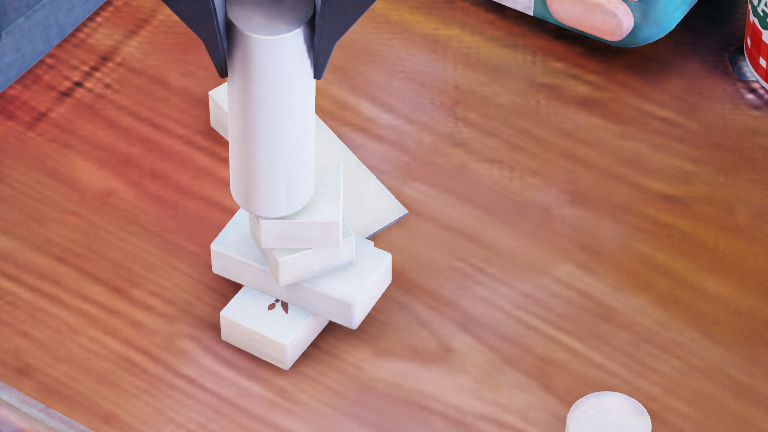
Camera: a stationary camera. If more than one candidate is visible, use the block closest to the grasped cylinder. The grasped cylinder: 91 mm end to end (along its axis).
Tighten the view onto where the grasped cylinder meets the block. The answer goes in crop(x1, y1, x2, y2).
crop(110, 0, 490, 380)
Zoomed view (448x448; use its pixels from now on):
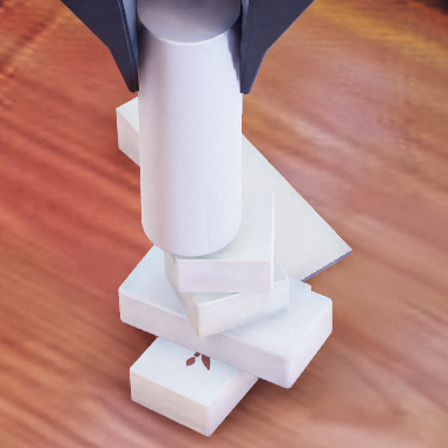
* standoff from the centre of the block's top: 2.9 mm
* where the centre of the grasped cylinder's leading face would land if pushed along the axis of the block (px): [191, 227]
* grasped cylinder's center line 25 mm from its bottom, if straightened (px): [188, 161]
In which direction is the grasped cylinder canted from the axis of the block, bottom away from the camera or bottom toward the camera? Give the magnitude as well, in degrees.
3° away
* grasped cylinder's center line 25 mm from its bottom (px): [189, 164]
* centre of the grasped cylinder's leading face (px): [191, 220]
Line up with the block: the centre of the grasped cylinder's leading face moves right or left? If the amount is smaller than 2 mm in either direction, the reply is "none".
right
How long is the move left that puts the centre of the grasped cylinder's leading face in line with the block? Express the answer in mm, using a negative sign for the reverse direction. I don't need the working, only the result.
-10.2
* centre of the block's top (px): [225, 225]
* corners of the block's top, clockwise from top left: [179, 191], [274, 191], [272, 260], [175, 260]
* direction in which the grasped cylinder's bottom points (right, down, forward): [-0.01, 0.66, 0.75]
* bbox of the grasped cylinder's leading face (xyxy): [141, 183, 241, 257]
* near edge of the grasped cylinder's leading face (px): [192, 257]
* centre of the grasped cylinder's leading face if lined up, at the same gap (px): [225, 218]
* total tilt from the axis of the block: 3°
